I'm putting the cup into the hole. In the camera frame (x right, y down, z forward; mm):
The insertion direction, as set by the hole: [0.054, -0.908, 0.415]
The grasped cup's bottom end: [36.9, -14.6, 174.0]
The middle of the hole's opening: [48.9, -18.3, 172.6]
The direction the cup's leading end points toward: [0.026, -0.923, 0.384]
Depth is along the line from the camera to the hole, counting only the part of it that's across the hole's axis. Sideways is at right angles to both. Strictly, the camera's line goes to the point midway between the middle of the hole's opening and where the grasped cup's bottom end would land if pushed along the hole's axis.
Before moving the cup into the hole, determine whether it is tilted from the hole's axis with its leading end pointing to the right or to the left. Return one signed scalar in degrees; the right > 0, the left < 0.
-1
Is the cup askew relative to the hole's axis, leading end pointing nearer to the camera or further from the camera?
nearer
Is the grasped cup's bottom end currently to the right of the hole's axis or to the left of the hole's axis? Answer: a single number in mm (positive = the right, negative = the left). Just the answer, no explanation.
-12.2
